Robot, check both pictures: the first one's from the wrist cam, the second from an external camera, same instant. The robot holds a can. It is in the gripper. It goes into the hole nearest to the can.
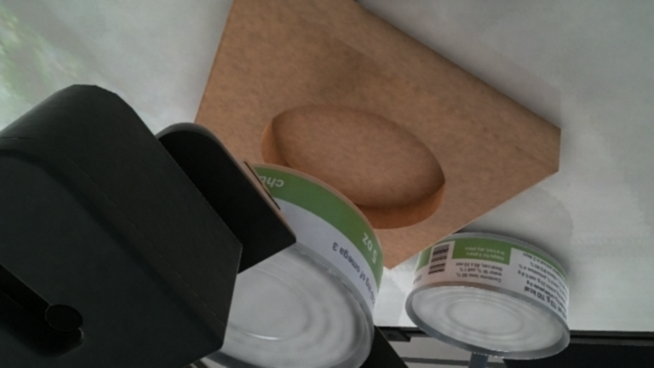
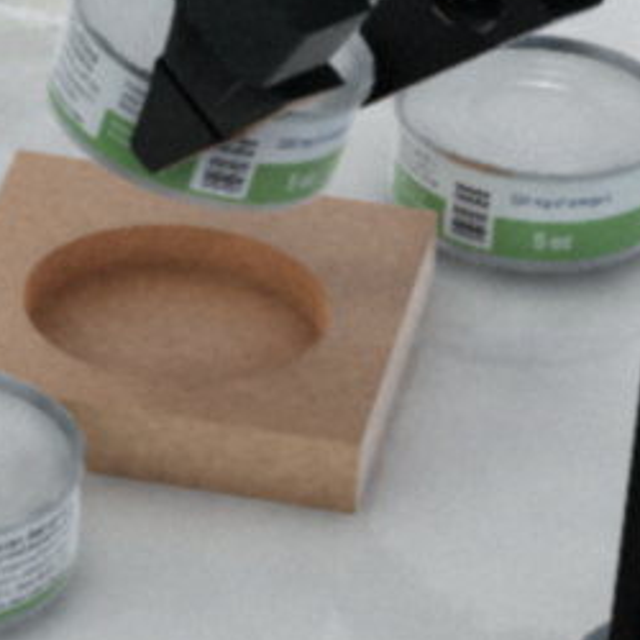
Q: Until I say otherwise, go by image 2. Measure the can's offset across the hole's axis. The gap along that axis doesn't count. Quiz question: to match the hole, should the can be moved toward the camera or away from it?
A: Toward it
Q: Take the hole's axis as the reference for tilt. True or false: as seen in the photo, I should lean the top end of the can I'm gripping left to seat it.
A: True
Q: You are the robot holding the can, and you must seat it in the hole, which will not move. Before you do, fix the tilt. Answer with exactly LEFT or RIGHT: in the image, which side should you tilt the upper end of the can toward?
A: LEFT
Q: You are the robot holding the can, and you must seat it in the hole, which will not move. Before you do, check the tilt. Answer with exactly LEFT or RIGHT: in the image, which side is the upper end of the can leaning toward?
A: RIGHT
